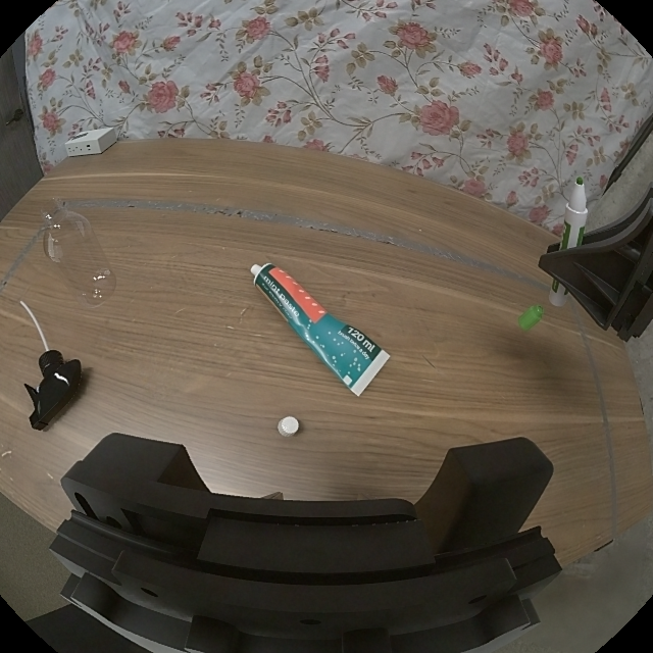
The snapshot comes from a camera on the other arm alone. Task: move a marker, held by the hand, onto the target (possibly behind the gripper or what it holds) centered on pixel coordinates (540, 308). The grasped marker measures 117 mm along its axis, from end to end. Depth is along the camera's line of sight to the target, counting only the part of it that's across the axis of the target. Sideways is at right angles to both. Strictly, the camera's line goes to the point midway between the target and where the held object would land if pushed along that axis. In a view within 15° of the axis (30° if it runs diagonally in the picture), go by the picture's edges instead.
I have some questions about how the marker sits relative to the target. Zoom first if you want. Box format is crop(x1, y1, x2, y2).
crop(500, 260, 610, 370)
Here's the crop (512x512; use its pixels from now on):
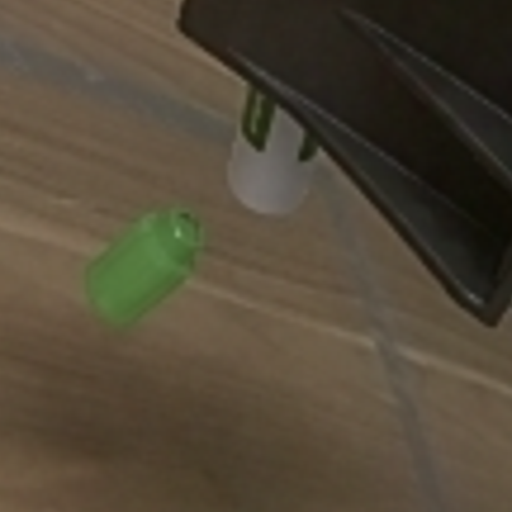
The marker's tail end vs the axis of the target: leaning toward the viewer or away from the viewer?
Toward
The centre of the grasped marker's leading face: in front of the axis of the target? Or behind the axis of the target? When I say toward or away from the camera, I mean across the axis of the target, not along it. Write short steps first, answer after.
Lower end at (265, 186), target at (189, 226)
Gap along the axis ≈ 22.6 mm
Pushed straight on, it lands at (195, 248)
Its miss has a component of 8.3 px toward the viewer
Scale that way ≈ 2.2 px/mm
Offset = 8.3 / 2.2 = 3.8 mm
Final answer: In front
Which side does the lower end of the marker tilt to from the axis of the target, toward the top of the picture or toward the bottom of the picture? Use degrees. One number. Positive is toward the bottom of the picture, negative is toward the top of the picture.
24
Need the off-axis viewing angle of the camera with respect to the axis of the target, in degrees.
61
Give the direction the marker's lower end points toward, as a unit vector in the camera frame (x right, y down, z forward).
[0.31, 0.67, 0.68]
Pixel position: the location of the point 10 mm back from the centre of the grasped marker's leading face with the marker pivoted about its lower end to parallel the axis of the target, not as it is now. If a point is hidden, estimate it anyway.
(297, 156)
